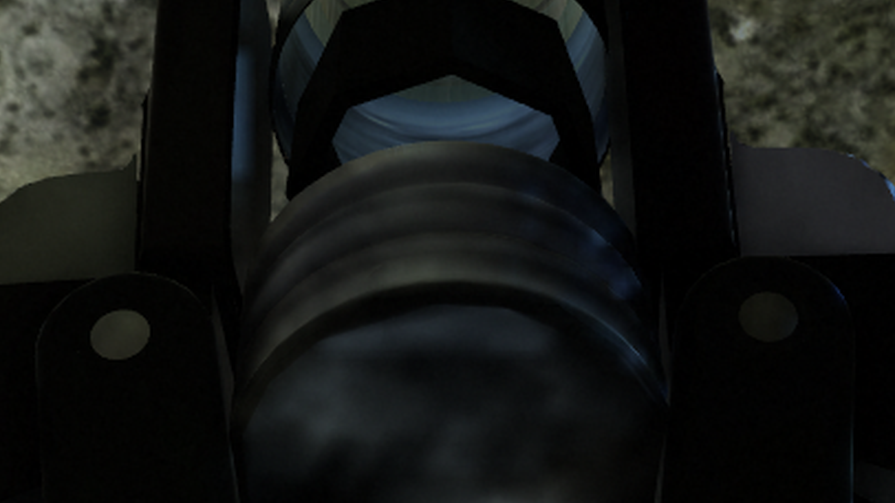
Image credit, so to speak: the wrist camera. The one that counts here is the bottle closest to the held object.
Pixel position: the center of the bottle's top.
(444, 200)

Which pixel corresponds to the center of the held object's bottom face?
(446, 305)

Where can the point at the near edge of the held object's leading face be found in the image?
(446, 133)

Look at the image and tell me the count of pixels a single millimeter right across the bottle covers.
13.1

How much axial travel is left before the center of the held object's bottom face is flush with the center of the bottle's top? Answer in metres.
0.010 m

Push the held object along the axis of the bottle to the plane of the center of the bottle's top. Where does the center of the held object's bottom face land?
(446, 235)

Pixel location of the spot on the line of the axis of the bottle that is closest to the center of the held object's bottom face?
(444, 269)

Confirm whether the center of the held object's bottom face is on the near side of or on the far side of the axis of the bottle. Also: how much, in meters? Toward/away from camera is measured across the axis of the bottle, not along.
far side, 0.003 m

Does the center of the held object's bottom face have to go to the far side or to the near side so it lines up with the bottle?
near side

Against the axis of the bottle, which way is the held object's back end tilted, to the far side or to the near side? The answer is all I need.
far side

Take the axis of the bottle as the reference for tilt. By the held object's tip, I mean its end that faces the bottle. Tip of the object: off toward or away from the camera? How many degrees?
Toward, 4°
